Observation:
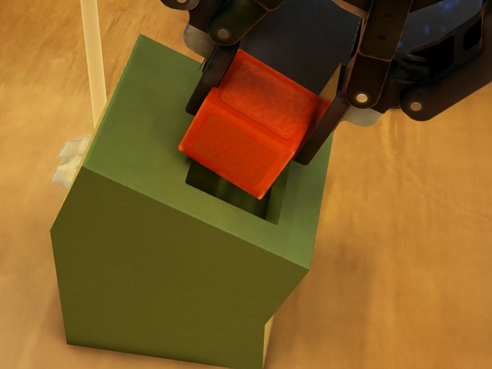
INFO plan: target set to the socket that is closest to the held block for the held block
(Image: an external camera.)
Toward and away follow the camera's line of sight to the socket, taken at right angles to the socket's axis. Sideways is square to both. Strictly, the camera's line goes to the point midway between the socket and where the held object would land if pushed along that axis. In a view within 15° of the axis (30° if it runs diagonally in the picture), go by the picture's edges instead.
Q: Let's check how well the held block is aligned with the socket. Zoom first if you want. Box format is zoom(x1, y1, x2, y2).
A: zoom(140, 90, 360, 310)
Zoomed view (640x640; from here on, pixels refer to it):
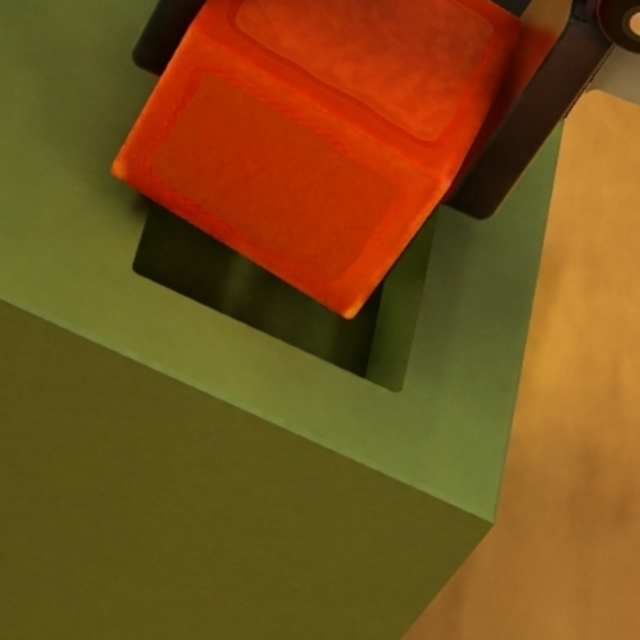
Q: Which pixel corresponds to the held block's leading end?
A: (280, 162)
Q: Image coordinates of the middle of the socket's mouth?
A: (293, 231)
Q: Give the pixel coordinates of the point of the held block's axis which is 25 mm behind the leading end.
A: (356, 41)
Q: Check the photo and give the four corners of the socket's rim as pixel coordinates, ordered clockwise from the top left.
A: (190, 77), (443, 197), (401, 395), (128, 270)
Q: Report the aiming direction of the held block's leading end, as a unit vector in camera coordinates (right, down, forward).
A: [-0.39, 0.59, 0.71]
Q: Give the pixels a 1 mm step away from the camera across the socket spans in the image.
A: 5.0
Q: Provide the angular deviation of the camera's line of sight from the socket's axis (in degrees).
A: 49°
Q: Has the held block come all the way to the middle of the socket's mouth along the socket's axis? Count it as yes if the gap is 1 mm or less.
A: No
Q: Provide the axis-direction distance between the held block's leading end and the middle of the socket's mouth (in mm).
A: 5.4 mm
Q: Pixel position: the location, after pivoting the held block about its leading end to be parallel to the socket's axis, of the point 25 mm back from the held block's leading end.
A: (361, 36)
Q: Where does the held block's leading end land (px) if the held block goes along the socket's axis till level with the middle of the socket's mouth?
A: (264, 188)
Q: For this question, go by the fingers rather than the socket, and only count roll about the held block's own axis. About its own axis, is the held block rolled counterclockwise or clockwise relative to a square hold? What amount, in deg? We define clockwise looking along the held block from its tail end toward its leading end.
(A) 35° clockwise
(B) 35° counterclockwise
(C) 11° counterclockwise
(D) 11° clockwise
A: D
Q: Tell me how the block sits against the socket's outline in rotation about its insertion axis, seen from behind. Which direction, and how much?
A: Clockwise, 10 degrees
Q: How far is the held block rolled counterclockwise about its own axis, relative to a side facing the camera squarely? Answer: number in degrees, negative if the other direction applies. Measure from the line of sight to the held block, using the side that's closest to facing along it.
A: 1
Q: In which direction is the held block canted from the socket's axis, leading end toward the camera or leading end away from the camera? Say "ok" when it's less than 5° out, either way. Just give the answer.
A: ok
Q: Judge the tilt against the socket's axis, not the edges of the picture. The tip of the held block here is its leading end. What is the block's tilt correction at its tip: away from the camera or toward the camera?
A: The tip needs 3° toward the camera.
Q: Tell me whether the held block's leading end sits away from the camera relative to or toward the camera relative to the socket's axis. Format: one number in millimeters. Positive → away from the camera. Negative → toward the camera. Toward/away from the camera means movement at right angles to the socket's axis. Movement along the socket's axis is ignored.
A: 4.2
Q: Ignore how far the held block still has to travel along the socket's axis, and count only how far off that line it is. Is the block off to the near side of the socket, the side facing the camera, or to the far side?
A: far
